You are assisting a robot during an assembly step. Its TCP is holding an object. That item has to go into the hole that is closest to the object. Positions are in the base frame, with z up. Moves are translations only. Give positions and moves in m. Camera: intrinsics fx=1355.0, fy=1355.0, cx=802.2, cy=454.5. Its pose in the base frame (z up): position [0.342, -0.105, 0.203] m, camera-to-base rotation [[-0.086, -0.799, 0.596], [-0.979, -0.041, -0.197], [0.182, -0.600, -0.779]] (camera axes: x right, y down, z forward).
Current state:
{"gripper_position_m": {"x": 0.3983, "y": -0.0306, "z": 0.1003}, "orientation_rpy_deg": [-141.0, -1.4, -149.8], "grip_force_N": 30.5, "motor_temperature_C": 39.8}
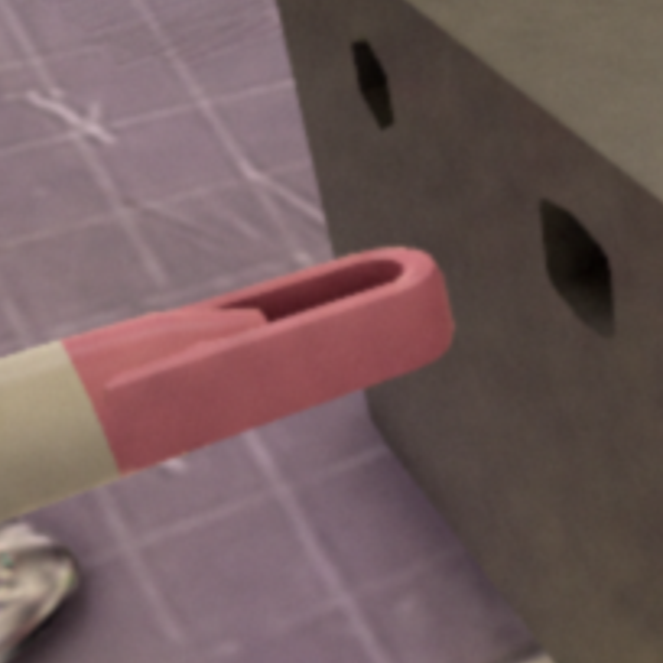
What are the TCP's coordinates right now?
{"x": 0.3983, "y": -0.0306, "z": 0.1003}

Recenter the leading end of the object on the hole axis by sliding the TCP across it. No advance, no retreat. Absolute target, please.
{"x": 0.3973, "y": -0.0312, "z": 0.0984}

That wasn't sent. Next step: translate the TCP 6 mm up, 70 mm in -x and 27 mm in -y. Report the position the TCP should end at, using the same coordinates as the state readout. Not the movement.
{"x": 0.3283, "y": -0.0576, "z": 0.1063}
